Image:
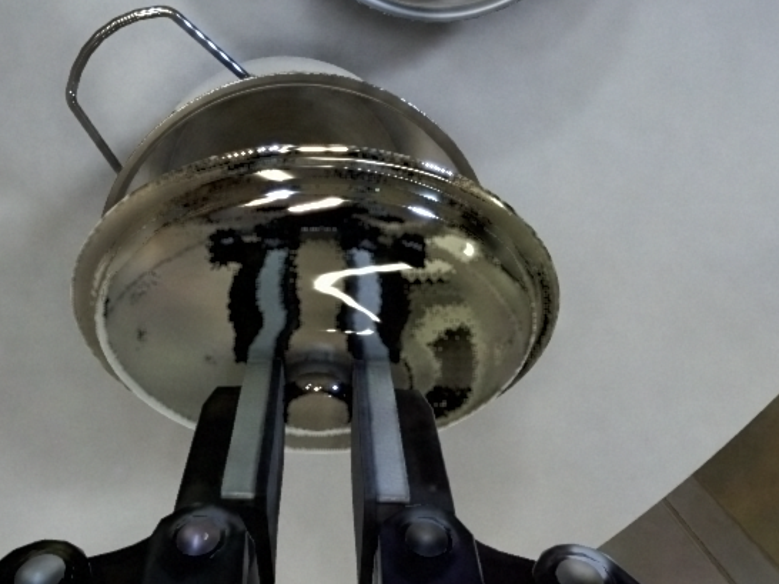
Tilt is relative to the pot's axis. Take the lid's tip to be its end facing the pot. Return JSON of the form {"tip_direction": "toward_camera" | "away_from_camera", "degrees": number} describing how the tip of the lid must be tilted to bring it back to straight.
{"tip_direction": "away_from_camera", "degrees": 24}

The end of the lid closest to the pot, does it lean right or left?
It leans right.

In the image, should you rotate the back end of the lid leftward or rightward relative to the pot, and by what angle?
Rightward, 10°

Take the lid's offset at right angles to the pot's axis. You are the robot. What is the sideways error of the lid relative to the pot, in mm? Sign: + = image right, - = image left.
+1 mm

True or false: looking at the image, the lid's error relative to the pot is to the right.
True

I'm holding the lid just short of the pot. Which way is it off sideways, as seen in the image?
Right.
